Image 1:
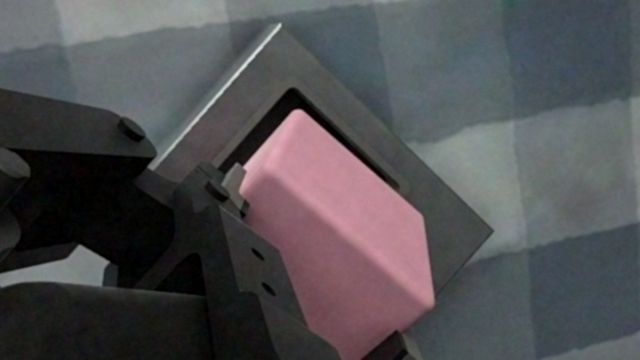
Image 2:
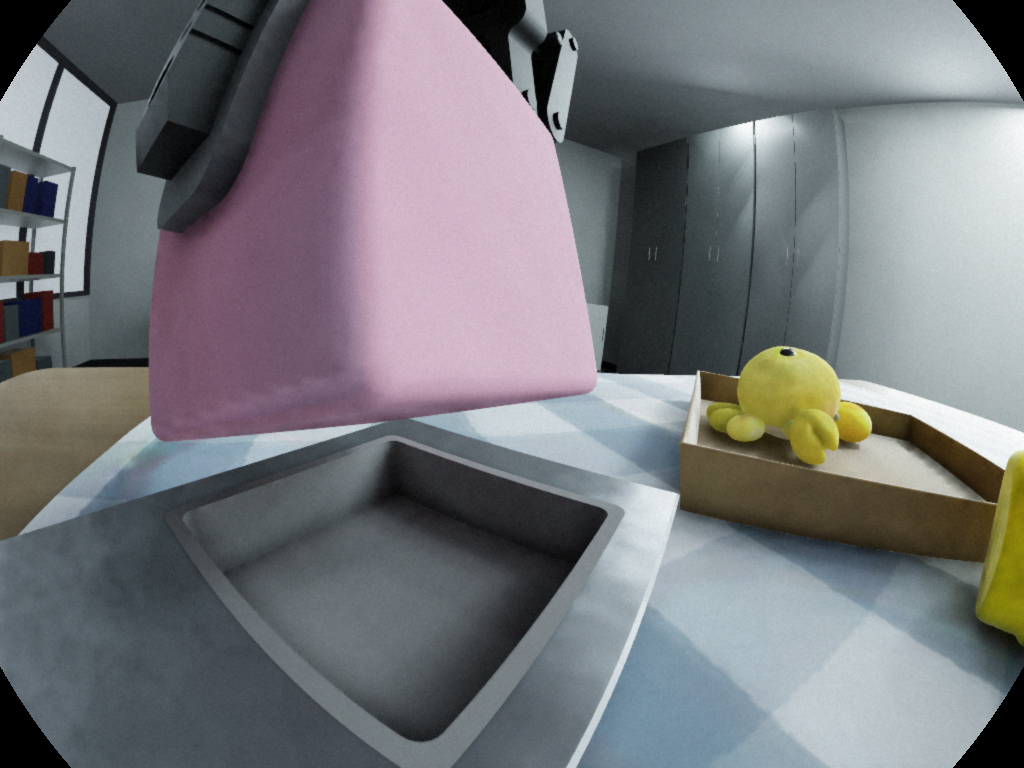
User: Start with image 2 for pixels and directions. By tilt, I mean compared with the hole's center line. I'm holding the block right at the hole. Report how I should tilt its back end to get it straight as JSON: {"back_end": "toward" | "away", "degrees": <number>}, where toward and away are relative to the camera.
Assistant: {"back_end": "toward", "degrees": 20}
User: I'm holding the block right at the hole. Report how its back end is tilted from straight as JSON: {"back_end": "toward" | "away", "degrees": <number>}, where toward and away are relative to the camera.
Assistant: {"back_end": "away", "degrees": 20}
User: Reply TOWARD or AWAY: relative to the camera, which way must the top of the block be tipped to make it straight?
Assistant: TOWARD
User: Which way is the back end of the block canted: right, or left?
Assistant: It's canted left.
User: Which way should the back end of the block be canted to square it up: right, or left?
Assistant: It should be canted right.
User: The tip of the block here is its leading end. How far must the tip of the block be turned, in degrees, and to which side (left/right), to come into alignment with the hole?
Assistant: 7 degrees, left
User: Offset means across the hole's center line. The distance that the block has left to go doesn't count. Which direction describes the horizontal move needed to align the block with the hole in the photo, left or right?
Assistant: Right
